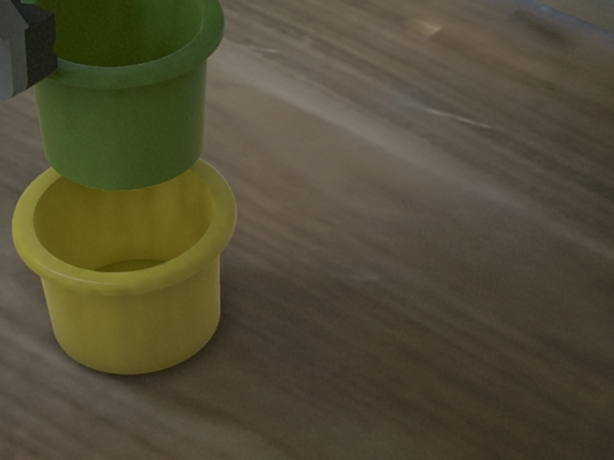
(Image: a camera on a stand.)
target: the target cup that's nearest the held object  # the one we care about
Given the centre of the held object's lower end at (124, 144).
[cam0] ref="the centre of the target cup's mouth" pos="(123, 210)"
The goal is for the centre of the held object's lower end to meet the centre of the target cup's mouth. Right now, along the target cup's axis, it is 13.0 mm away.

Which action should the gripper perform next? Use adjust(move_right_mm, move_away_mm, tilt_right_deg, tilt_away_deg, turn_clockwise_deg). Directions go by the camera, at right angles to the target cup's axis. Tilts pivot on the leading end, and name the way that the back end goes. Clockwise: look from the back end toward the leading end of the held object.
adjust(-2.2, -9.5, -2, -3, 0)

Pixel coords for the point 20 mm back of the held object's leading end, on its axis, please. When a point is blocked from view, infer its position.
(119, 76)

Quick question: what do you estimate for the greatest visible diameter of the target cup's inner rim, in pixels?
182

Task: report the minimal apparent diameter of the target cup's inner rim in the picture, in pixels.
115

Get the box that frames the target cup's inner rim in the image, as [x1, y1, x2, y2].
[33, 155, 213, 271]

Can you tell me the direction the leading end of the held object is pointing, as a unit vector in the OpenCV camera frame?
[0.01, 0.79, 0.61]

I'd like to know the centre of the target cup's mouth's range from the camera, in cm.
54.7 cm

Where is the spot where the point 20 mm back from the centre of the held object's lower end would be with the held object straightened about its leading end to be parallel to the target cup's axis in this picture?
(116, 78)

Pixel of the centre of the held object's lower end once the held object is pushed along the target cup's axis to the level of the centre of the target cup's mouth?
(129, 185)
